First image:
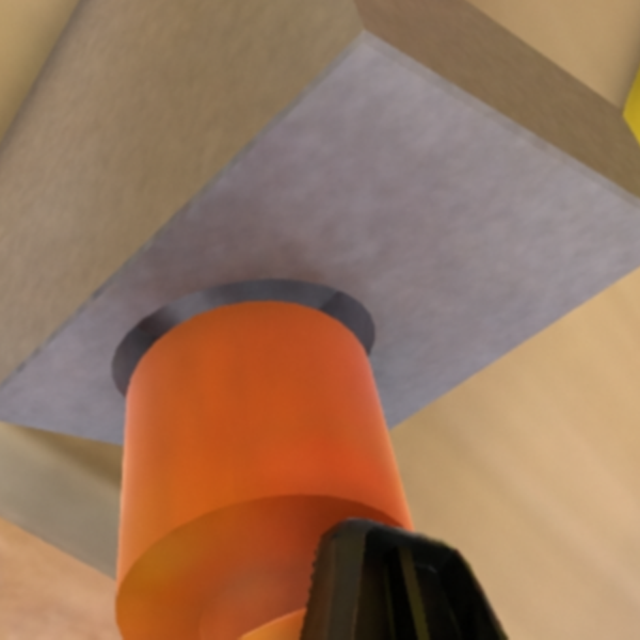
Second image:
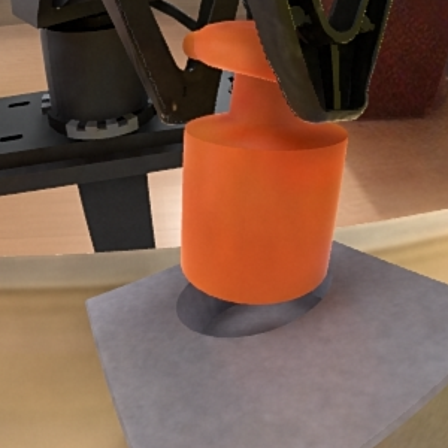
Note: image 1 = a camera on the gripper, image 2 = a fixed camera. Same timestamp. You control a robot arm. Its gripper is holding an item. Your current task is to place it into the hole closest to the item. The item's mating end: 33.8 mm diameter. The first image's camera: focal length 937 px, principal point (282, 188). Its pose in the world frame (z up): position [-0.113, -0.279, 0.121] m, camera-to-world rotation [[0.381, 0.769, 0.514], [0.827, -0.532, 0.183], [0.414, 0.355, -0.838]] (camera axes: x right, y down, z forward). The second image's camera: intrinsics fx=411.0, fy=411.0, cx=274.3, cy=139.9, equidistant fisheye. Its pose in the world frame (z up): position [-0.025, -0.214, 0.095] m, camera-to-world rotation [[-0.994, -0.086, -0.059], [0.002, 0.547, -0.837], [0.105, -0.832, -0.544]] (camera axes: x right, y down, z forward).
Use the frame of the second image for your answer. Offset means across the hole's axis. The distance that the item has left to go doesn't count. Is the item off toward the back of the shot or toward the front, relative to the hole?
Toward the front
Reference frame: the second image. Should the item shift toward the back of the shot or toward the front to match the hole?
Toward the back
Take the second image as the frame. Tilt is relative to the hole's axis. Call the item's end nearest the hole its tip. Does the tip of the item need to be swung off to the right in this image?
Yes.
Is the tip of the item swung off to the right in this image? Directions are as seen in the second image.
No.
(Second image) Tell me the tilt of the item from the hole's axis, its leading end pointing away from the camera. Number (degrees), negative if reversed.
6
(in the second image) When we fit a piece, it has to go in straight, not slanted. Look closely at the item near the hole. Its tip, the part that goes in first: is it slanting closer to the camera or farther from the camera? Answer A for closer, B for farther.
B
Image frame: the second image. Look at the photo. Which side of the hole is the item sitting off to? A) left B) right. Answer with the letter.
B
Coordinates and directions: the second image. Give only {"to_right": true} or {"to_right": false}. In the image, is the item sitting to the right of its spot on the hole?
{"to_right": true}
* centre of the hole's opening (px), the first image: (246, 357)
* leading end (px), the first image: (250, 395)
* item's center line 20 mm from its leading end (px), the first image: (272, 520)
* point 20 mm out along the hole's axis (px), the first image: (270, 492)
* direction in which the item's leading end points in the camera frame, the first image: [-0.15, -0.54, 0.83]
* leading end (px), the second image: (254, 259)
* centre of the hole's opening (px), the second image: (252, 287)
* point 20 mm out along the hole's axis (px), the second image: (231, 210)
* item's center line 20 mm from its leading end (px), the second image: (257, 177)
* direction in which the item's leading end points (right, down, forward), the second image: [-0.05, 0.97, 0.26]
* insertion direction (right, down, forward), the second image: [0.22, 0.96, 0.19]
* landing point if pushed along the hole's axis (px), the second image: (261, 286)
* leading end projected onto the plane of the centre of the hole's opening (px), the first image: (242, 350)
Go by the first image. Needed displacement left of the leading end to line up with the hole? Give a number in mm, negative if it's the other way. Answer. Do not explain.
0
